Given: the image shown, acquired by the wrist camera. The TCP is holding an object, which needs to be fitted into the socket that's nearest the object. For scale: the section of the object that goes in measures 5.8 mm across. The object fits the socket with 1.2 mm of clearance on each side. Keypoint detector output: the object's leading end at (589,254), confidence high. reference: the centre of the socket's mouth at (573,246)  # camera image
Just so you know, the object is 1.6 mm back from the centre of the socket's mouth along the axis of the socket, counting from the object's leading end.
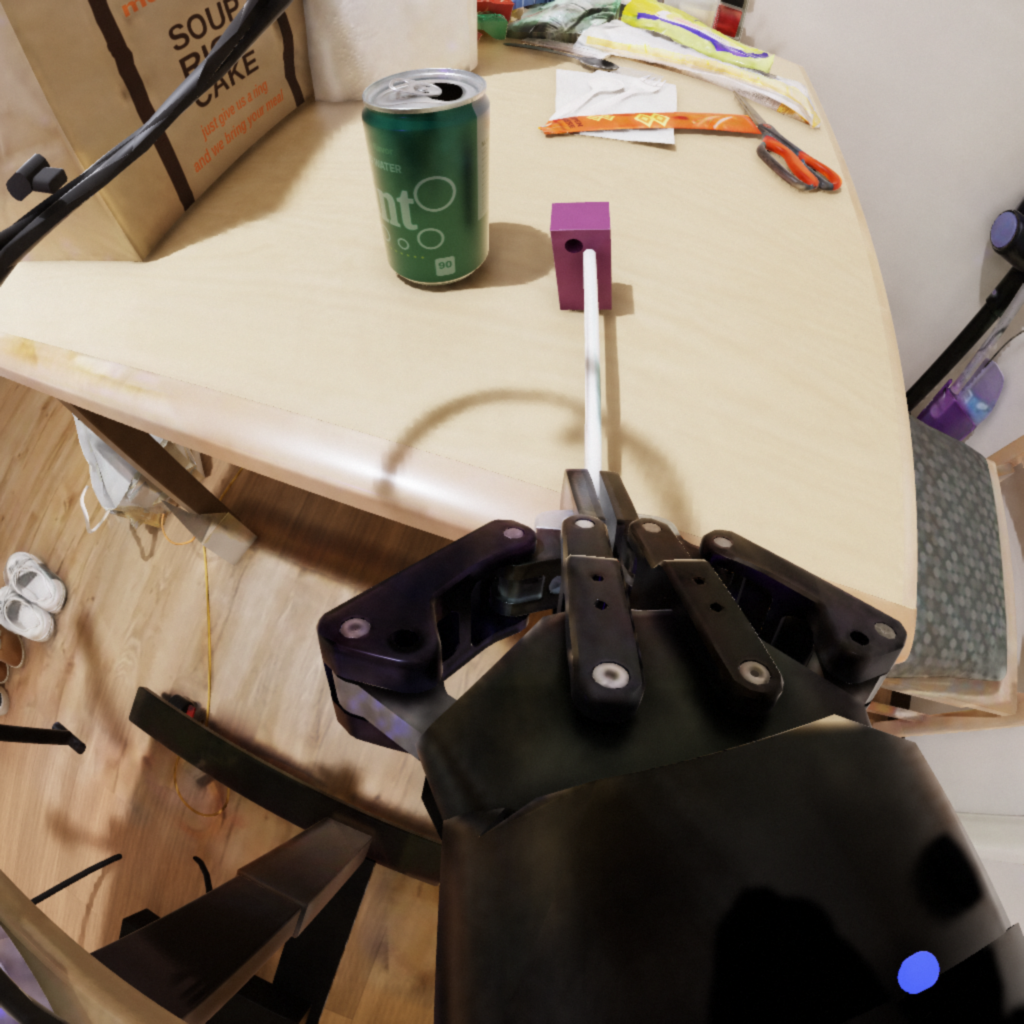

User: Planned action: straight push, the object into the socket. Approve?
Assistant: Not yet. Move the object 7.1 mm to the left and 3.2 mm nearer to the camera. Then guide it straight in.
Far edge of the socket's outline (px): (573,252)
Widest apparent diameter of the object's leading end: 13 px
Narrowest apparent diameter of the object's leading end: 10 px
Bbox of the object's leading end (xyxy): [583, 249, 595, 258]
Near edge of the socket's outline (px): (573,238)
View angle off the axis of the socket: 38 degrees
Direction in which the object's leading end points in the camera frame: [0.07, -0.92, 0.38]
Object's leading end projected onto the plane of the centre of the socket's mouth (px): (589,251)
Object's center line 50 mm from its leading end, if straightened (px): (589,332)
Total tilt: 1 degree
